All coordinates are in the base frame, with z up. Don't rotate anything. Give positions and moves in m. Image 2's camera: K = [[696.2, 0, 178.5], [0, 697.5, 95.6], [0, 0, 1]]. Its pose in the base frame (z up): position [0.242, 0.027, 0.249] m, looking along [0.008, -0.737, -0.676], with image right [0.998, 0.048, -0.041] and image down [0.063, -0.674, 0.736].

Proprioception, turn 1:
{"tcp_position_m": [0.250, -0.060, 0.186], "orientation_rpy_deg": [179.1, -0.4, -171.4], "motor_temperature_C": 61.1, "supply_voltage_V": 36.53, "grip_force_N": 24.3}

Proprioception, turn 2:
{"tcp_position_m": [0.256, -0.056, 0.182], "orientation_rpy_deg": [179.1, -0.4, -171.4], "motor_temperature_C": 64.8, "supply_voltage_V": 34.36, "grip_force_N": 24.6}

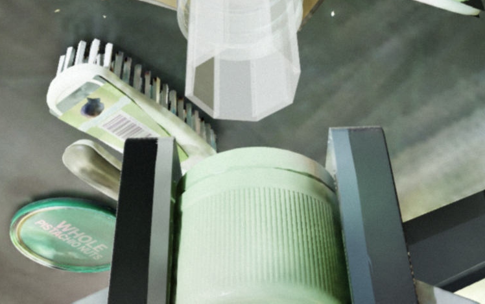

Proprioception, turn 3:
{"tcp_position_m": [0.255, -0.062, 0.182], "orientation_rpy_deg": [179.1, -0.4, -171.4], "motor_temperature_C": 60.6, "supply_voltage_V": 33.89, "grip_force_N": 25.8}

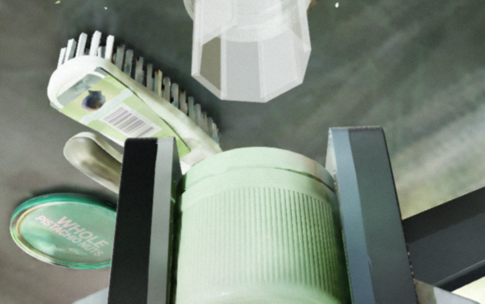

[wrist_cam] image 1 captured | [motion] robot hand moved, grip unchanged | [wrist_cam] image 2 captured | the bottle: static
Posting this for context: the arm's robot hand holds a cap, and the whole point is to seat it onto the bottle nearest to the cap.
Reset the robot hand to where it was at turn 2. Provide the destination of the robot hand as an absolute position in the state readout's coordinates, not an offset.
[0.256, -0.056, 0.182]
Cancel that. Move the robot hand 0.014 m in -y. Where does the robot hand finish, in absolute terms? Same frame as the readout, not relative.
[0.255, -0.076, 0.182]
